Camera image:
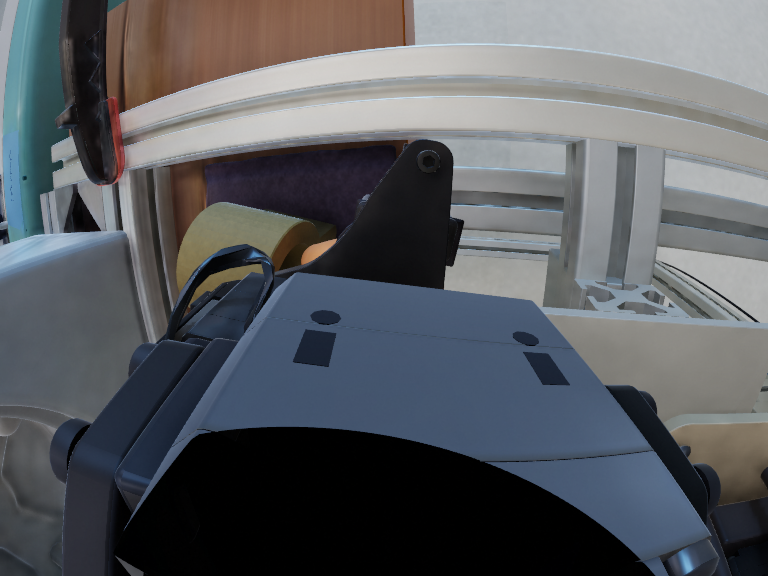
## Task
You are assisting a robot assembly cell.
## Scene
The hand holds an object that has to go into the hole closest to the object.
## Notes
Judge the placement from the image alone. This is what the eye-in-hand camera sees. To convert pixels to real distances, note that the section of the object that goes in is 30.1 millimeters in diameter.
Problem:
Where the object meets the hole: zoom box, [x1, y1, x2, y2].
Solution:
[170, 180, 390, 400]
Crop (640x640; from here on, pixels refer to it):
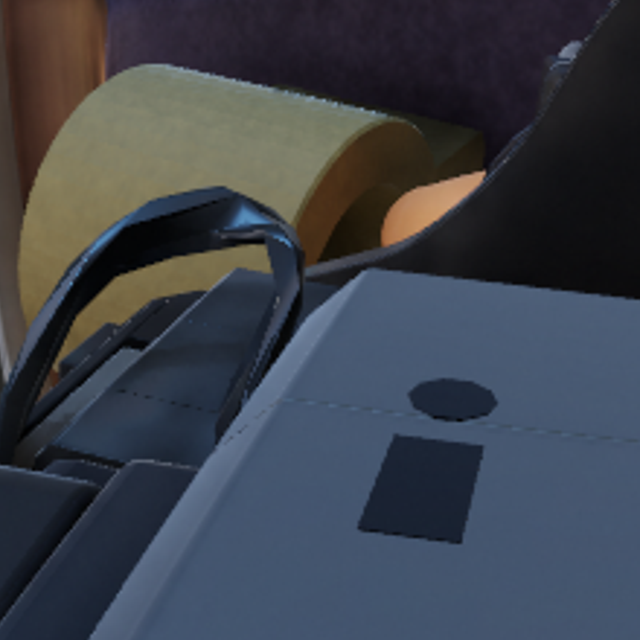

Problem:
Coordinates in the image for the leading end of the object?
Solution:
[389, 226]

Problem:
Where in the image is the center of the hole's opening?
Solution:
[361, 298]

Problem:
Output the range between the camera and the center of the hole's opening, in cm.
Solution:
16.6 cm

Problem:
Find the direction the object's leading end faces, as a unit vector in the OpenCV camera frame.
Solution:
[-0.93, -0.24, 0.29]

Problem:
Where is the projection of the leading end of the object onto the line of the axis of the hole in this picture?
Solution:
[388, 306]

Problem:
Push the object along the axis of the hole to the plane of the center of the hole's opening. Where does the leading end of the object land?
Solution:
[360, 218]

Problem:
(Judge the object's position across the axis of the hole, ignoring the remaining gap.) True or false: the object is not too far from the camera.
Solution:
True

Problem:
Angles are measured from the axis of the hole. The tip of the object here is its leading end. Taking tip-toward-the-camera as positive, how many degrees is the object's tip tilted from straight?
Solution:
-6.1 degrees

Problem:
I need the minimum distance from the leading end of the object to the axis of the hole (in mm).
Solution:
13.9
